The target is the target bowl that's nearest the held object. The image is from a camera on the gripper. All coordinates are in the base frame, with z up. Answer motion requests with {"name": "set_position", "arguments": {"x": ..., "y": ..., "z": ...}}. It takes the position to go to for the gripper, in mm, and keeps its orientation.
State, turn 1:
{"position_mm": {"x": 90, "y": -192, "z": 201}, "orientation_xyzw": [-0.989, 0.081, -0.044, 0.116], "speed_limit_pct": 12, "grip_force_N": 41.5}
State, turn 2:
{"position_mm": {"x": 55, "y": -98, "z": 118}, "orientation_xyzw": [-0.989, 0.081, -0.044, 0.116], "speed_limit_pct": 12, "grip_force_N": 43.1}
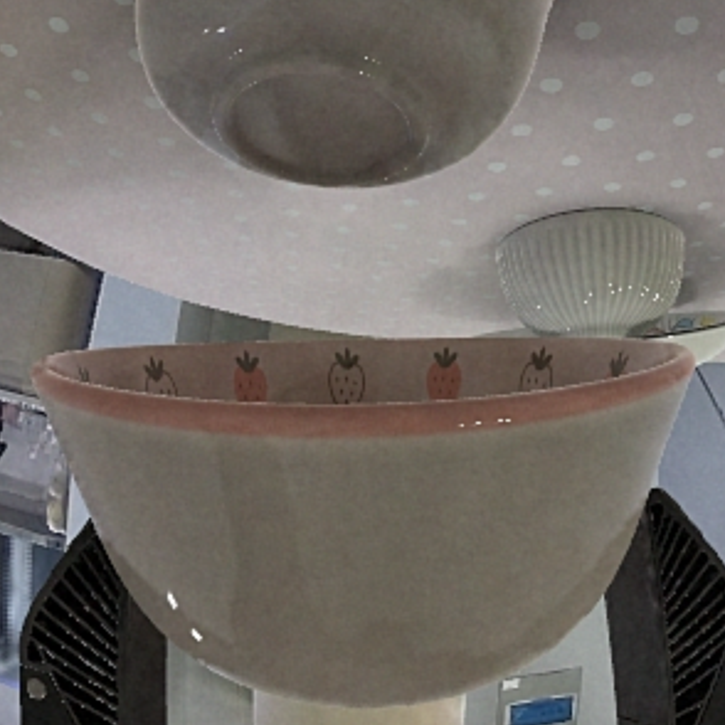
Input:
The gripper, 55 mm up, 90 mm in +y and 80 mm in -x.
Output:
{"name": "set_position", "arguments": {"x": -25, "y": -8, "z": 173}}
